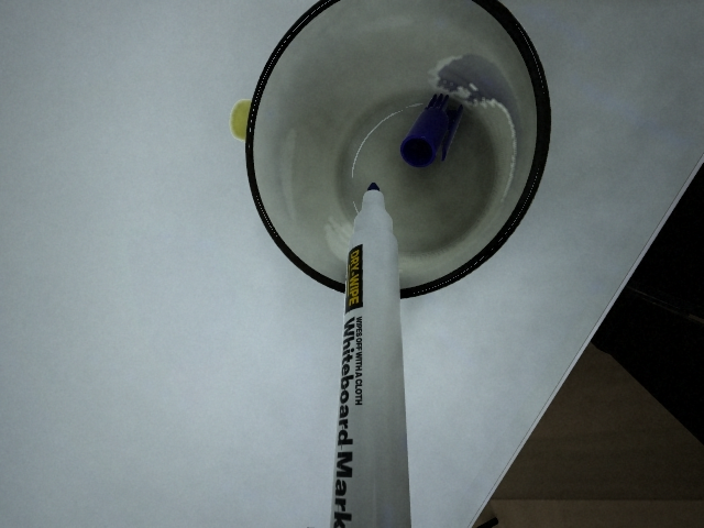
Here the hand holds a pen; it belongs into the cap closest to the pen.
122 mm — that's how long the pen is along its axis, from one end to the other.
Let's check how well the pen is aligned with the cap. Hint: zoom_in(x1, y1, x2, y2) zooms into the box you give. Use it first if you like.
zoom_in(300, 60, 500, 260)
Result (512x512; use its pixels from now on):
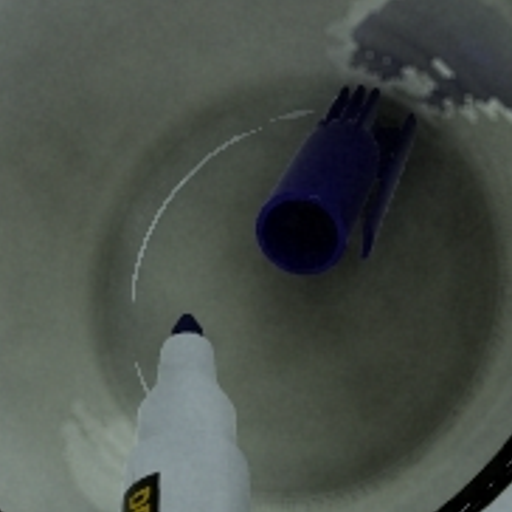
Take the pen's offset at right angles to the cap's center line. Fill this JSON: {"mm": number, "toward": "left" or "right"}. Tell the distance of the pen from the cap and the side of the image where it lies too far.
{"mm": 9.0, "toward": "left"}
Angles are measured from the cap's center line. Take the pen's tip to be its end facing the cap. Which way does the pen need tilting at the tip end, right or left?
Right
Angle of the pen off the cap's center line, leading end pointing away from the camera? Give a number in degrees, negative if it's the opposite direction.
8.4
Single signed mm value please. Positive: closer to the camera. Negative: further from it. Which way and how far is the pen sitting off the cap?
4.8
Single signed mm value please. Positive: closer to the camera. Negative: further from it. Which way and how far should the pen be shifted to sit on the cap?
-4.8
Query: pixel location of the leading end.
(187, 317)
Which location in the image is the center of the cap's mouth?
(299, 235)
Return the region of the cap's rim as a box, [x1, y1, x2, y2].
[262, 199, 338, 269]
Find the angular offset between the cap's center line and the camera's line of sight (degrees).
36.1°
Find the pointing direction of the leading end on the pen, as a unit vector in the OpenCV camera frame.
[0.05, -0.81, 0.59]
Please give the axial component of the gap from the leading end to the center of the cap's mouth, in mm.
34.6 mm
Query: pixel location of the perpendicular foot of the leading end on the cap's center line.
(229, 369)
